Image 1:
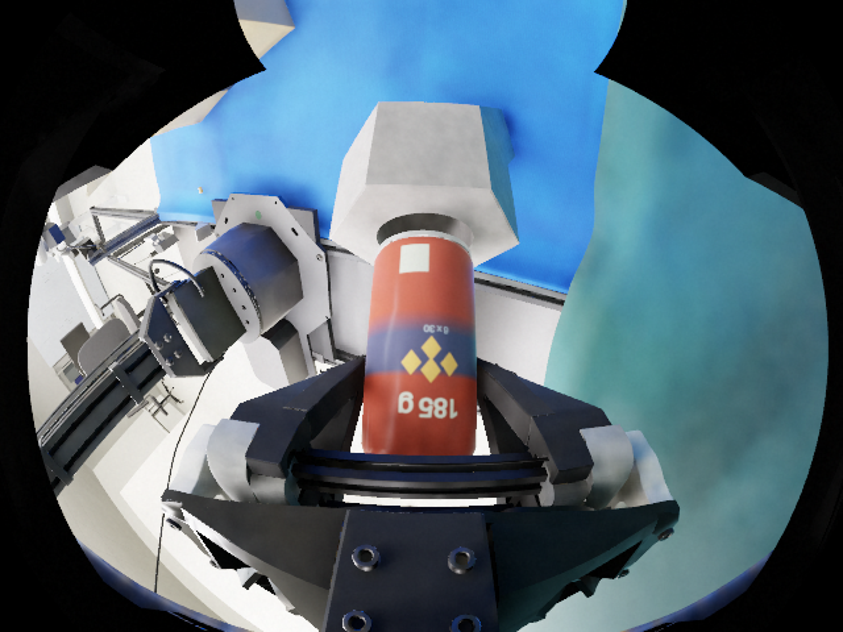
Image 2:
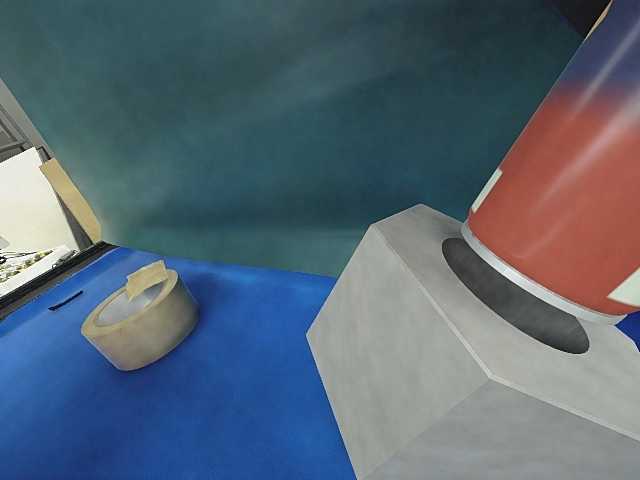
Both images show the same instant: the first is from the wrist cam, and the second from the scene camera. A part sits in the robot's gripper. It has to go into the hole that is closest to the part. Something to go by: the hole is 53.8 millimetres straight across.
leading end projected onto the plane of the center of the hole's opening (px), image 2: [510, 286]
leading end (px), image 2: [532, 264]
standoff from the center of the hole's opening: 10.5 mm
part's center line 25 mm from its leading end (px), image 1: [422, 299]
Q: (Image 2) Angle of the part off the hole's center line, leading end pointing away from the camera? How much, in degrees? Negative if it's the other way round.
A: +1
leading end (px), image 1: [424, 256]
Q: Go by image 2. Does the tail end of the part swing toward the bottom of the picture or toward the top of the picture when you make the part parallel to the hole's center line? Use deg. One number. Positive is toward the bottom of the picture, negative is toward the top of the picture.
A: +4
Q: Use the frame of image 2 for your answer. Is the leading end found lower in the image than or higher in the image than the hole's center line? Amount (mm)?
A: lower, 0.3 mm
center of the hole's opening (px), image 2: [509, 285]
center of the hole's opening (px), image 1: [424, 239]
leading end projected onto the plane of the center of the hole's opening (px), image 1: [424, 239]
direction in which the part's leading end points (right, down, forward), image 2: [-0.33, 0.81, 0.49]
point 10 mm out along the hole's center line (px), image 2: [530, 265]
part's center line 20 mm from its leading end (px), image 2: [577, 214]
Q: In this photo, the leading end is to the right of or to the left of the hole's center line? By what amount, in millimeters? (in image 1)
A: left, 0.3 mm
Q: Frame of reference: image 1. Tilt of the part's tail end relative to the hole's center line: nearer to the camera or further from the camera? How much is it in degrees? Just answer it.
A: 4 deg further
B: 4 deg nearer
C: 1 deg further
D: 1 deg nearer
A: B
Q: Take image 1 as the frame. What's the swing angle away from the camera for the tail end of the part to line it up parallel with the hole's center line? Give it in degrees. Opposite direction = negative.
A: +4
